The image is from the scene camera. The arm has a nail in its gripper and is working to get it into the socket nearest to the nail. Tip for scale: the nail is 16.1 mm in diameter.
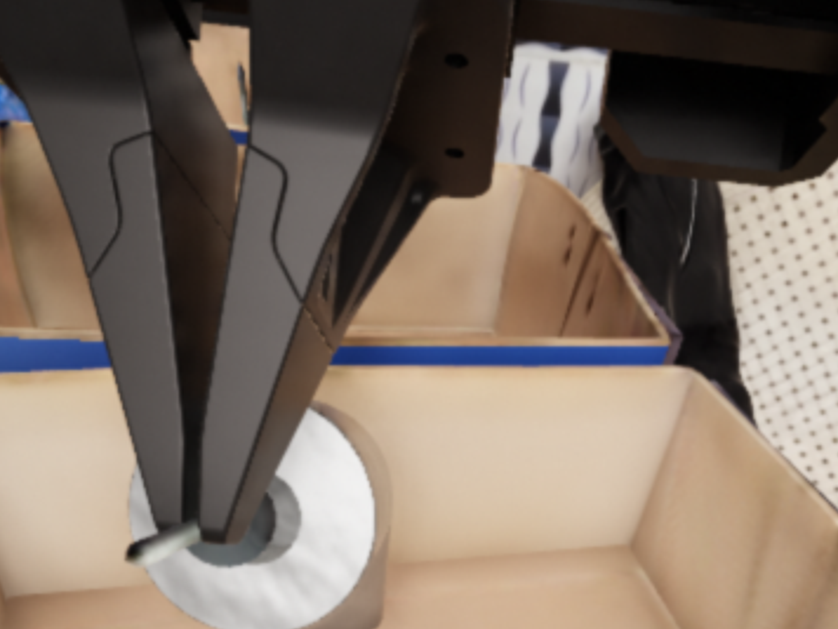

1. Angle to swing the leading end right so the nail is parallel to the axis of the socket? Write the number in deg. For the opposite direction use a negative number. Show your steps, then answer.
Leading end at (227,517)
30 mm back along its center line: (163,545)
If it were straight, that would be at (163,542)
The difference has a component of 0.0 px left
At about 7.97 px/mm, that's 0.0 / 7.97 = 0.0 mm
Its back end leans asin(0.0 / 30) = 0° that way
Answer: 0
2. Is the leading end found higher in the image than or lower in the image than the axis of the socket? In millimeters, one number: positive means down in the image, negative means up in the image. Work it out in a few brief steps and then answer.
Leading end at (227,517), socket at (252,516)
Gap along the axis ≈ 11.1 mm
Pushed straight in, it lands at (244,510)
Its miss has a component of 6.7 px up in the image
Scale that way ≈ 5.69 px/mm
Offset = 6.7 / 5.69 = 1.2 mm
Answer: -1.2
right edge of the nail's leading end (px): (277,517)
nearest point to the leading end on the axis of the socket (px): (235,524)
